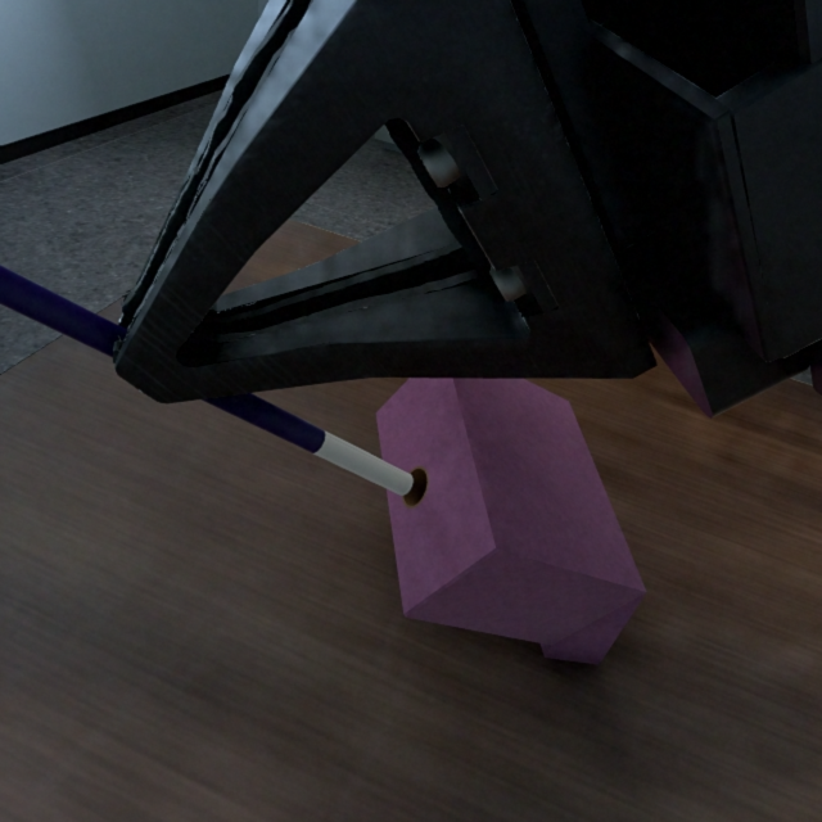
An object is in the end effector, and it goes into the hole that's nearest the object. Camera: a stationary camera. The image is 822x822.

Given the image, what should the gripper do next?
Tilt the object's back end 6.4° down in the image and 5.5° away from the camera, pivoting on its leading end. Then guide it straight in.
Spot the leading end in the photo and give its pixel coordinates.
(404, 484)
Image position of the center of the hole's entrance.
(415, 487)
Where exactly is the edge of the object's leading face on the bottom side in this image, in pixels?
(400, 495)
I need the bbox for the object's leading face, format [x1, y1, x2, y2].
[396, 473, 413, 495]
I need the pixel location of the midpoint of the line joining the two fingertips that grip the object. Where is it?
(147, 358)
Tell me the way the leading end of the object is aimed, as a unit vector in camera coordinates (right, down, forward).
[0.70, 0.41, 0.59]
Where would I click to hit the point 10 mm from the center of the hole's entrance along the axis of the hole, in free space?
(380, 475)
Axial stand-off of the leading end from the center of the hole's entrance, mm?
3 mm
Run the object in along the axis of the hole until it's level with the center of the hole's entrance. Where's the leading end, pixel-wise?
(414, 487)
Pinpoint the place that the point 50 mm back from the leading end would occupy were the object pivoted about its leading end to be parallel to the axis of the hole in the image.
(197, 417)
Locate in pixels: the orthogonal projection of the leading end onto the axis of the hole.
(405, 483)
